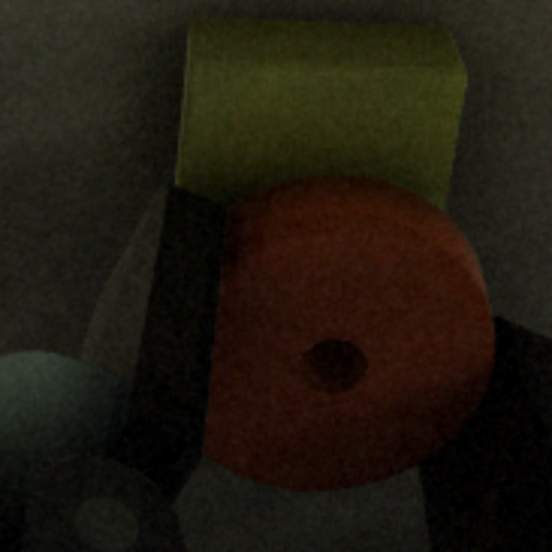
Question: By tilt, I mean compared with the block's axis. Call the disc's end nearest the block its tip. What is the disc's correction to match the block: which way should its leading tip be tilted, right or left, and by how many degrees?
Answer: Left, 4.3 degrees
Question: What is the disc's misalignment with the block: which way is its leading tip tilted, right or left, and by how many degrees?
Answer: Right, 4.3 degrees
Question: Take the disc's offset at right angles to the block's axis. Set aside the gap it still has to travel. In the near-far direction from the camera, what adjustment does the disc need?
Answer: Move it nearer the camera.
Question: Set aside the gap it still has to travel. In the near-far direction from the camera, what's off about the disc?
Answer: It's too far from the camera.
